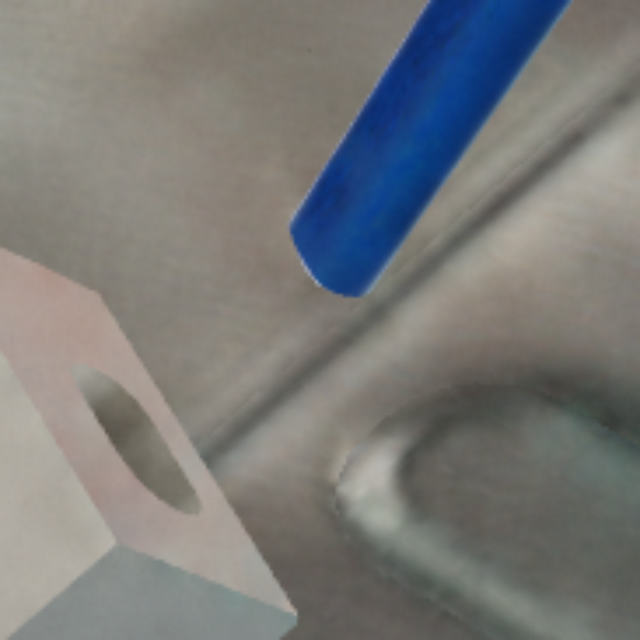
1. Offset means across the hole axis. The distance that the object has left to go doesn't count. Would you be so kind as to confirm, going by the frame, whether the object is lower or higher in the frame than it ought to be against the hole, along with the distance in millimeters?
Higher, 0.6 mm

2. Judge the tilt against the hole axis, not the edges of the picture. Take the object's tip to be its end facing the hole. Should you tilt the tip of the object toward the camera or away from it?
toward

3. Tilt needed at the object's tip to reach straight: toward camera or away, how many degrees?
Toward, 24°

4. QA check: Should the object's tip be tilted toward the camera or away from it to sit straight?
The tip should be tilted 24° toward the camera.

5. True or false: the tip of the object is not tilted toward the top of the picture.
True

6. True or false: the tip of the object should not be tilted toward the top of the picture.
False
